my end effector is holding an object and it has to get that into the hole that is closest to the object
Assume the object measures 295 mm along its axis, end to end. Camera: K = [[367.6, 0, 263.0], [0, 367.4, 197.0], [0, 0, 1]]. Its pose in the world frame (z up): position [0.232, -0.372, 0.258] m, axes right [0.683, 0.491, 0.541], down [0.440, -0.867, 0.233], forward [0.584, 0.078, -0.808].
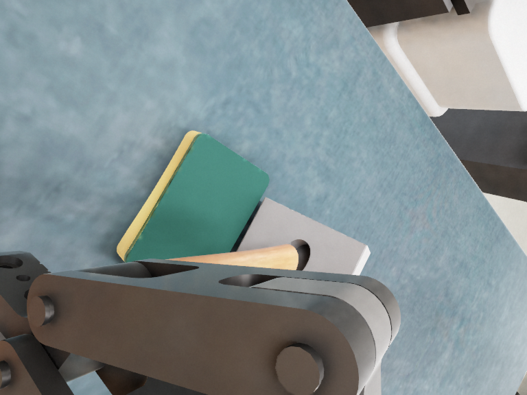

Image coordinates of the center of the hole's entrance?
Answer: (294,257)
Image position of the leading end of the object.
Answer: (285,263)
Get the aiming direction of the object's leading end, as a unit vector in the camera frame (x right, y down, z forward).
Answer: [0.51, 0.04, 0.86]
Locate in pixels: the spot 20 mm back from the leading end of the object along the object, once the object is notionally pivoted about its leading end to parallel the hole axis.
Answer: (277,260)
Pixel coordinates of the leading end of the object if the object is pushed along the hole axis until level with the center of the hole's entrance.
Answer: (293,266)
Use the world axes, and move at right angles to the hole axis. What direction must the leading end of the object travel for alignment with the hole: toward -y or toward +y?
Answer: +y
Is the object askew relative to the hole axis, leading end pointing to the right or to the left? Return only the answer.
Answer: right
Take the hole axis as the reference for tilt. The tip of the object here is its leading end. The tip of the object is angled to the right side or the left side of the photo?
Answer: It is angled to the right side.
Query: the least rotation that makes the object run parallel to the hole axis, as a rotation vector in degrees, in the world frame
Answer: [-8, 5, -14]
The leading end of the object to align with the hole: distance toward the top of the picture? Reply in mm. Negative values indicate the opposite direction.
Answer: 6.9
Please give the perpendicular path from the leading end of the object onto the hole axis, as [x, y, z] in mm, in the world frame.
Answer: [-1.4, 6.4, -2.4]
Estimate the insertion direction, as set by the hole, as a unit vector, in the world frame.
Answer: [0.86, 0.00, -0.50]
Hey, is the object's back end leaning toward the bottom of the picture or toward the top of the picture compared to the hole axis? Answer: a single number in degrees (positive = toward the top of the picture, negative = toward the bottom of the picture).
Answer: -11
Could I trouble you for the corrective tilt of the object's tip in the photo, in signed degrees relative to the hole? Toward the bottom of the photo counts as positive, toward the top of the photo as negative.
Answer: +11°
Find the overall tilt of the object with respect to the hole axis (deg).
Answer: 17°
